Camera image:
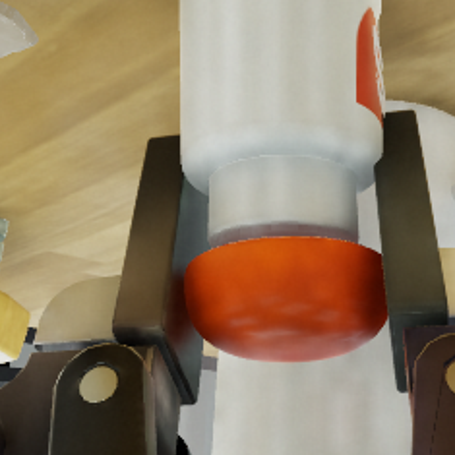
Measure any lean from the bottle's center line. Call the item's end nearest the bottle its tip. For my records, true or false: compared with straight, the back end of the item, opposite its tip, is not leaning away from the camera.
True
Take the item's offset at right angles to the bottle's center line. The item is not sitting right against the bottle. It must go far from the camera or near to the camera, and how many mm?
Near to the camera, by 1.8 mm.
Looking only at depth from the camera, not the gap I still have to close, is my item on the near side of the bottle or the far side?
It's on the far side.
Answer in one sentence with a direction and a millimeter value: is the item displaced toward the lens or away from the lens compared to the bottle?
It is displaced 1.8 mm away from the lens.
